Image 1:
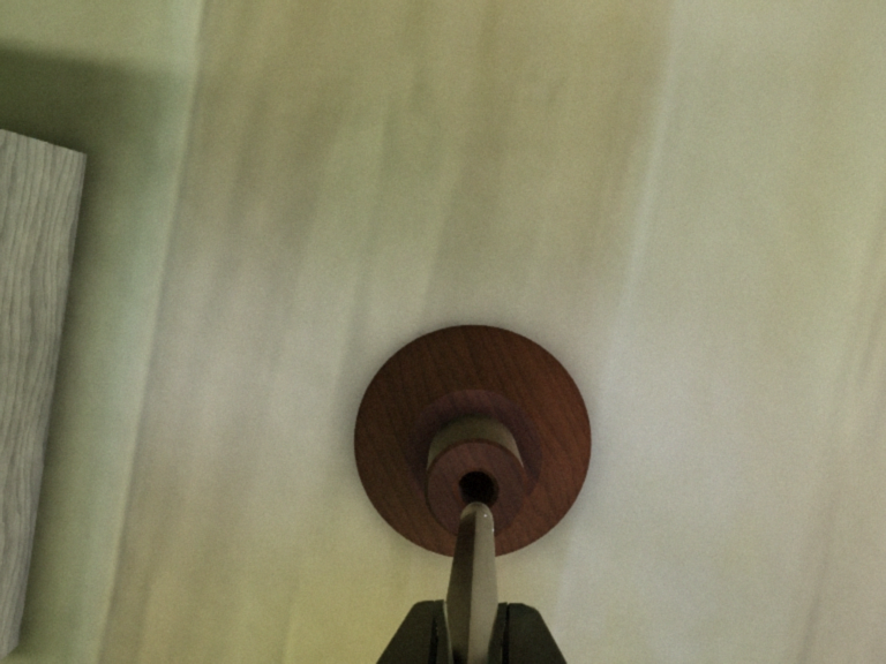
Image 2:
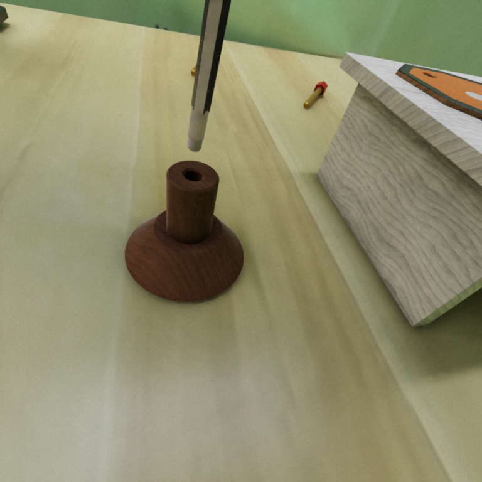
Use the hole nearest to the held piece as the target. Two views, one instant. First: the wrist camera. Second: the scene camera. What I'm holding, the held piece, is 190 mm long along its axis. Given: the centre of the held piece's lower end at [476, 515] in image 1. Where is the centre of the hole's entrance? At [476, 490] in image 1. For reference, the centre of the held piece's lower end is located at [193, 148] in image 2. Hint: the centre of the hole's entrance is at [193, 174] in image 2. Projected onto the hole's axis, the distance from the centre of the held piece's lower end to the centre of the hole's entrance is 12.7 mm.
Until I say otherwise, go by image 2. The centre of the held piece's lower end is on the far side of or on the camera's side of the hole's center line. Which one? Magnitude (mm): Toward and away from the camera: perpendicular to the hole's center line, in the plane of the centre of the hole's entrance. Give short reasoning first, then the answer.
Image 2: leading end at [193, 148], hole at [193, 174]
Image 1: leading end at [476, 515], hole at [476, 490]
Let g be the gap along the axis, d the offset away from image 2's camera, and s the offset to the right in image 2
s ≈ -0.8 mm
In image 2 it looks 11.9 mm out along the axis: 0.82 g + 0.57 d = 11.9
In image 1 it looks 5.9 mm out along the axis: 0.25 g + 0.89 d - 0.37 s = 5.9
Solving: g = 12.6 mm, d = 2.8 mm
=> far side, 2.8 mm
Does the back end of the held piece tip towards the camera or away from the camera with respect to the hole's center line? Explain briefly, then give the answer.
Leading end at [193, 148]
50 mm back along its center line: [214, 24]
If it were straight, that would be at [204, 16]
The difference has a component of 3.9 px towards the camera
At about 0.67 px/mm, that's 3.9 / 0.67 = 5.8 mm
Its back end leans asin(5.8 / 50) = 7° that way, so its leading end points away from the camera
=> towards
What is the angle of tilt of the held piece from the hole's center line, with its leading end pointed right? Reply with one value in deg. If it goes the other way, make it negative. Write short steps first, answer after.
Leading end at [193, 148]
50 mm back along its center line: [214, 24]
If it were straight, that would be at [204, 16]
The difference has a component of 10.3 px right
At about 3.04 px/mm, that's 10.3 / 3.04 = 3.4 mm
Its back end leans asin(3.4 / 50) = 4° that way, so its leading end points left
=> -4
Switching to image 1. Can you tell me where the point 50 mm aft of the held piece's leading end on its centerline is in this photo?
[474, 556]
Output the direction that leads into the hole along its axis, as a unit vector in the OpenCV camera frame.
[0.02, -0.08, 1.00]
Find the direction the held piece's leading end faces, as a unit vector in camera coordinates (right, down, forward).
[0.04, 0.06, 1.00]
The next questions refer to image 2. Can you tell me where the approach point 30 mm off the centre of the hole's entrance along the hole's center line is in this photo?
[198, 114]
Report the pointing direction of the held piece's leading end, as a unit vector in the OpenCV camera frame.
[-0.26, 0.57, 0.78]
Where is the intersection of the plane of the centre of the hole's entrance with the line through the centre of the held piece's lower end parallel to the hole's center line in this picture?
[192, 170]
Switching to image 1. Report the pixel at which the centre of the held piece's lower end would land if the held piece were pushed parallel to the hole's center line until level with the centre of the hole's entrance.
[475, 501]
